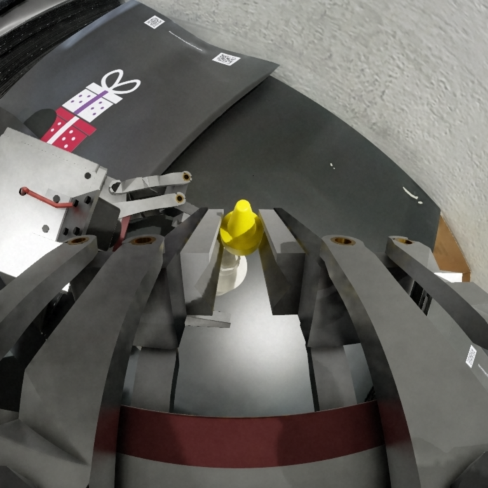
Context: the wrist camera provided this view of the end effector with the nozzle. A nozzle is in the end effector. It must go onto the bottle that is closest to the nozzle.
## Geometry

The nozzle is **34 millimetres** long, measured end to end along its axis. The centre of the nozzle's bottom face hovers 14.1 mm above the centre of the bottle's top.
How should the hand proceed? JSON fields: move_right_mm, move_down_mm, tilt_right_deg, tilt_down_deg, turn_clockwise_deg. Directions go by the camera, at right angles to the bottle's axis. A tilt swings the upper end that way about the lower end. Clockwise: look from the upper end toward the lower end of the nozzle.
{"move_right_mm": -5.6, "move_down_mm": 6.6, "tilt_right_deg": 8, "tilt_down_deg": 5, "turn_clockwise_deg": 0}

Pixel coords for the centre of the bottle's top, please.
(226, 255)

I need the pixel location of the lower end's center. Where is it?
(241, 237)

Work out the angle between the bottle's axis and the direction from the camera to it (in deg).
12.5°

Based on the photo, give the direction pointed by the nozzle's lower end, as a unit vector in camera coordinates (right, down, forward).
[-0.03, 0.32, 0.95]

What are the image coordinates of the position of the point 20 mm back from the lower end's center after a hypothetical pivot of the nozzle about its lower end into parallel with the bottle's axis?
(248, 224)

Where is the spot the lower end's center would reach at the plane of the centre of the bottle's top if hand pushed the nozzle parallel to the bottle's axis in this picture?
(237, 243)
